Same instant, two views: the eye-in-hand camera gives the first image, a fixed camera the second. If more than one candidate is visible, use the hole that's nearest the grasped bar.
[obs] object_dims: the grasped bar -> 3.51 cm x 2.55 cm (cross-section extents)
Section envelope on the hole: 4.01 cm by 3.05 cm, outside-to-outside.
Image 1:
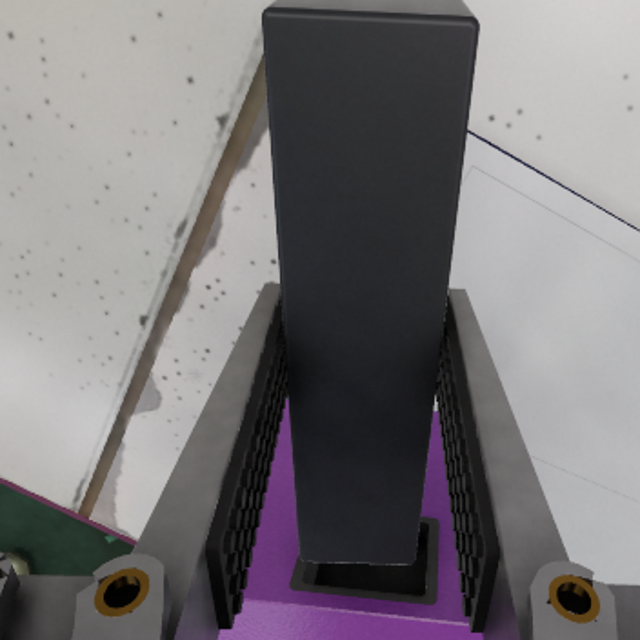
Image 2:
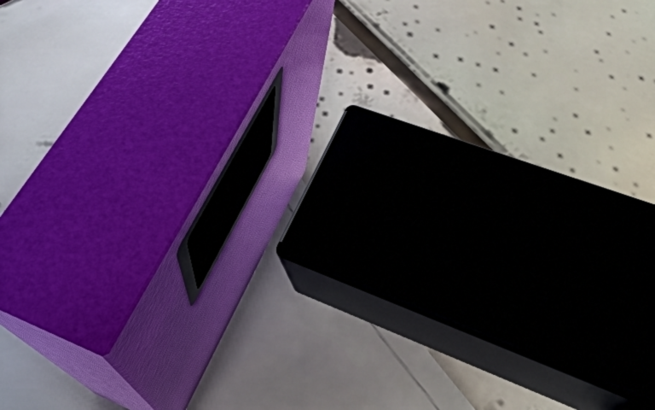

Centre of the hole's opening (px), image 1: [369, 551]
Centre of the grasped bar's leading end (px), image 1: [359, 527]
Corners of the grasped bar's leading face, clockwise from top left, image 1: [309, 491], [412, 494], [415, 567], [298, 563]
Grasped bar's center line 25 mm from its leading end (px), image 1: [360, 475]
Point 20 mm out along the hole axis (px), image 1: [369, 506]
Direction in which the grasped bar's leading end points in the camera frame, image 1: [-0.04, 0.84, 0.55]
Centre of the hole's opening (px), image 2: [235, 190]
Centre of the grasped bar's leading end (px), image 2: [318, 199]
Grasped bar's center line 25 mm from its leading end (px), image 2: [430, 242]
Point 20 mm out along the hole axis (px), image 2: [318, 226]
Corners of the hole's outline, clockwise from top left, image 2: [275, 82], [270, 154], [197, 290], [186, 241]
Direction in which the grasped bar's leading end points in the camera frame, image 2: [-0.91, -0.34, 0.24]
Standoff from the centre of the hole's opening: 18 mm
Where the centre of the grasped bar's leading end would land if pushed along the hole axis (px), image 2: [239, 166]
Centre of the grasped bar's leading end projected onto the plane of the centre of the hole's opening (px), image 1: [359, 568]
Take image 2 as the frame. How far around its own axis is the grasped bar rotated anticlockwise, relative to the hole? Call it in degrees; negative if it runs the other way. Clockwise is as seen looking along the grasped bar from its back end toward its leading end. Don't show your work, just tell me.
6
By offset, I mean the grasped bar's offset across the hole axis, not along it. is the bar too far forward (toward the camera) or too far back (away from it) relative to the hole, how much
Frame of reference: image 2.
too far forward, 6 mm
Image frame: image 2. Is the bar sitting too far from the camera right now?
No
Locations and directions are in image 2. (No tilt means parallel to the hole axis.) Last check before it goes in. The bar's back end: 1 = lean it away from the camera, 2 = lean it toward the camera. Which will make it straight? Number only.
1
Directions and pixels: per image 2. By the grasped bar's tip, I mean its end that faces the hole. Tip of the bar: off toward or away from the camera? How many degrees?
Away, 10°
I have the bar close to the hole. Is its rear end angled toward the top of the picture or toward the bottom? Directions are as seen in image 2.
Top
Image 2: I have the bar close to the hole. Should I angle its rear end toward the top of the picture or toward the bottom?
Bottom
